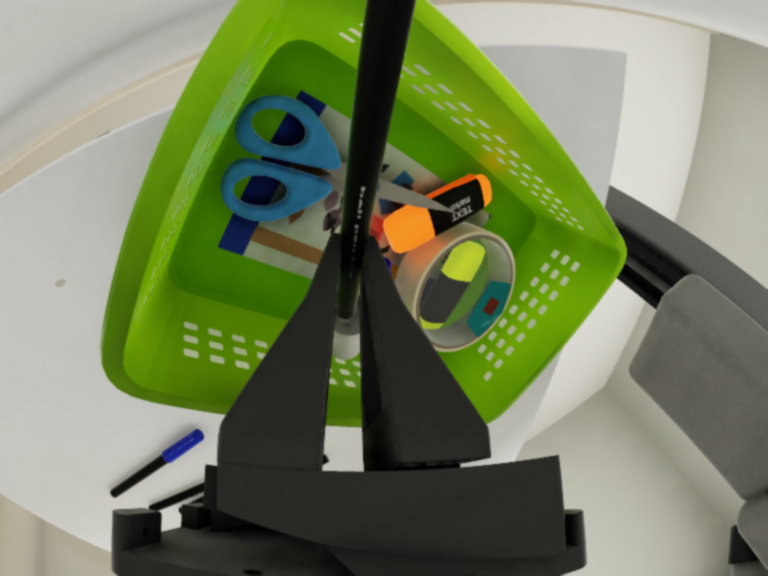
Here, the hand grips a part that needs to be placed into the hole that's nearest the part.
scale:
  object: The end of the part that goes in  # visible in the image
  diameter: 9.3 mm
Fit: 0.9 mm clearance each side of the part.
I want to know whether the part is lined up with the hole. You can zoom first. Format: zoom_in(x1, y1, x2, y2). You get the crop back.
zoom_in(290, 260, 390, 360)
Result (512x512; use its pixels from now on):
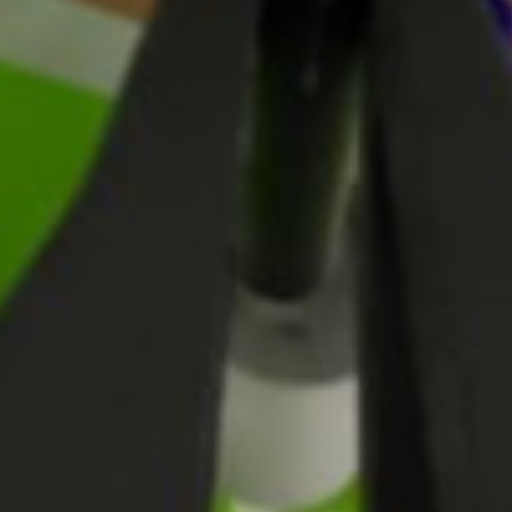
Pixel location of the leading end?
(280, 258)
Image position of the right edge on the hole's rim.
(364, 285)
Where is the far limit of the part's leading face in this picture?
(288, 211)
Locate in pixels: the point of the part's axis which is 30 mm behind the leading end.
(303, 72)
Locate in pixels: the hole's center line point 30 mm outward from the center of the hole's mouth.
(327, 127)
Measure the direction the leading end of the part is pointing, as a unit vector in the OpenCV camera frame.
[-0.15, 0.51, 0.85]
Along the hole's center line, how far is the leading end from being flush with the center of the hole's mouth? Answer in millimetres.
1.3 mm
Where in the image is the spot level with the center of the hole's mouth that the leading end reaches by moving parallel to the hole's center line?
(280, 263)
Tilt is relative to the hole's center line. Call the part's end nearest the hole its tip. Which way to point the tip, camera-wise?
Away from the camera.
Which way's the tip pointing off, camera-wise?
Toward the camera.
